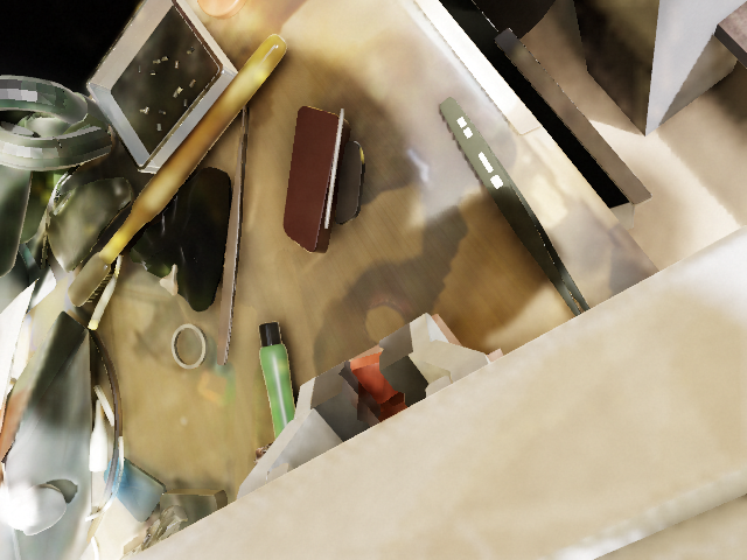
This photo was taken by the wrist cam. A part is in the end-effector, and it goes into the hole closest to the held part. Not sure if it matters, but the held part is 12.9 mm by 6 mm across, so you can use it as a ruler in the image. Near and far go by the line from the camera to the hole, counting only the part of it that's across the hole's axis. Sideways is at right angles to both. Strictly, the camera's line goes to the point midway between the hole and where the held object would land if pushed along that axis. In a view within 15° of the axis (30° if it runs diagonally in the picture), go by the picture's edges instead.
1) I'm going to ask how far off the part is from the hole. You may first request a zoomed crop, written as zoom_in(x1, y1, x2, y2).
zoom_in(330, 330, 450, 450)
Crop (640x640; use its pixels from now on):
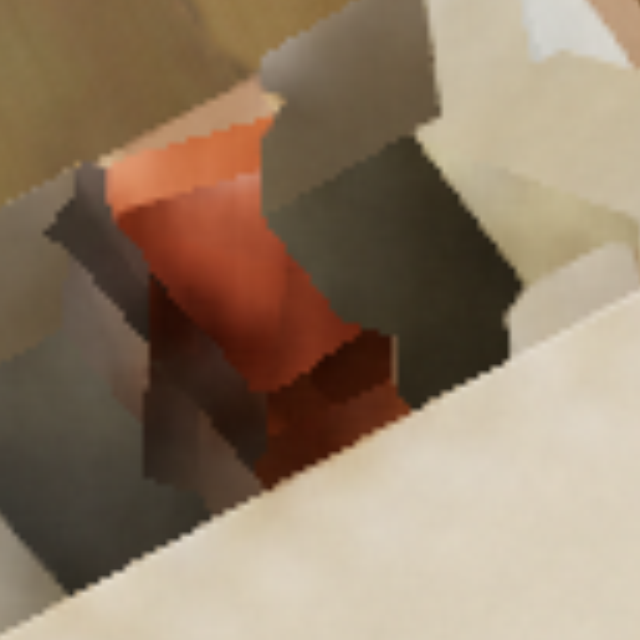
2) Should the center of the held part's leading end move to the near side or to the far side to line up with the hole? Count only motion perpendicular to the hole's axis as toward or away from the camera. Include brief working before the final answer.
Leading end at (349, 318), hole at (352, 346)
Gap along the axis ≈ 3.2 mm
Pushed straight in, it lands at (384, 359)
Its miss has a component of 31.2 px to the near side
Scale that way ≈ 9.58 px/mm
Offset = 31.2 / 9.58 = 3.3 mm
So: Far side
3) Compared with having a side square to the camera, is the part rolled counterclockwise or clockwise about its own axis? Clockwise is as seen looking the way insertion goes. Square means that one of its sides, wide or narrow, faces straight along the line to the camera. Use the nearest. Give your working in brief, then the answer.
Across its leading end, its midline runs from (254, 383) to (445, 251)
Square to the camera, that would run from (261, 400) to (436, 236)
So it's rolled about 16° clockwise
So: Clockwise
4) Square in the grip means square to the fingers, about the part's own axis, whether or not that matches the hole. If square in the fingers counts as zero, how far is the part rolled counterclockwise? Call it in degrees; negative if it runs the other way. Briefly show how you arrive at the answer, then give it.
Across its leading end, its midline runs from (254, 383) to (445, 251)
Square in the fingers, that would run from (253, 377) to (446, 257)
So it's rolled about 5° counterclockwise
So: +5
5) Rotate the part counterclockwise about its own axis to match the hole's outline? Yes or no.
No
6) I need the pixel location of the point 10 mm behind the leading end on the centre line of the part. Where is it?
(233, 190)
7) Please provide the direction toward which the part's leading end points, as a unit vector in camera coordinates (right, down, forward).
[0.60, 0.72, 0.35]
